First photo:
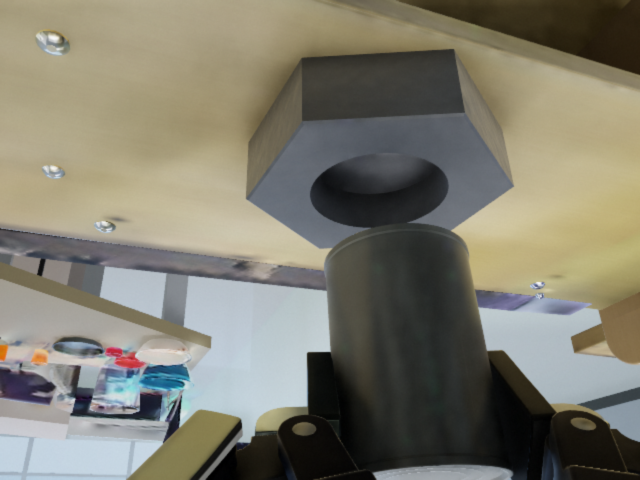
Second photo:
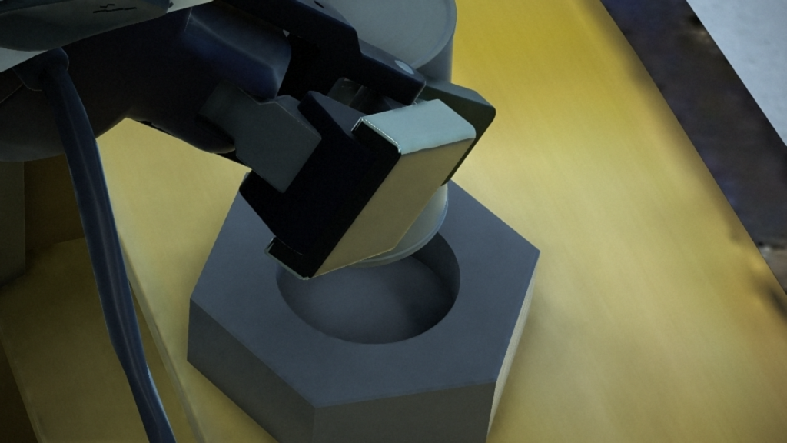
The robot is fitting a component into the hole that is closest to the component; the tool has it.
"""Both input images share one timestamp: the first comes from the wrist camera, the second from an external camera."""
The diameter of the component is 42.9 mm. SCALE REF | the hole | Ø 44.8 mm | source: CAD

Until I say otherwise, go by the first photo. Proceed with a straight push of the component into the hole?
No. Swing the component's tail end 3° further from the camera, pivoting on its leading end. Move the component 3.4 mm to the left and 3.3 mm further from the camera. Then push it straight in.
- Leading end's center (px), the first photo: (395, 262)
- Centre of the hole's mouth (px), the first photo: (378, 194)
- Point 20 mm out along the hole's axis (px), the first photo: (383, 248)
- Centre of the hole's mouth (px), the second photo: (367, 272)
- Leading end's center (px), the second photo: (356, 198)
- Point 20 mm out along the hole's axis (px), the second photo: (374, 216)
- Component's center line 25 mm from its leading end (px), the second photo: (357, 125)
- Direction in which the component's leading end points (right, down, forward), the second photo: [-0.02, 0.66, 0.75]
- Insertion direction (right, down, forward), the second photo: [-0.09, 0.67, 0.74]
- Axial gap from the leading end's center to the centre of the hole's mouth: 26.4 mm
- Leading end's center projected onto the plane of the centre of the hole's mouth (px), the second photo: (348, 272)
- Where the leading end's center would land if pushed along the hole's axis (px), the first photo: (388, 187)

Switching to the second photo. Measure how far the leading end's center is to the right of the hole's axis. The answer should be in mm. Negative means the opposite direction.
-4.7

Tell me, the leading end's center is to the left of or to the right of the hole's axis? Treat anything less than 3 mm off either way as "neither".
Left
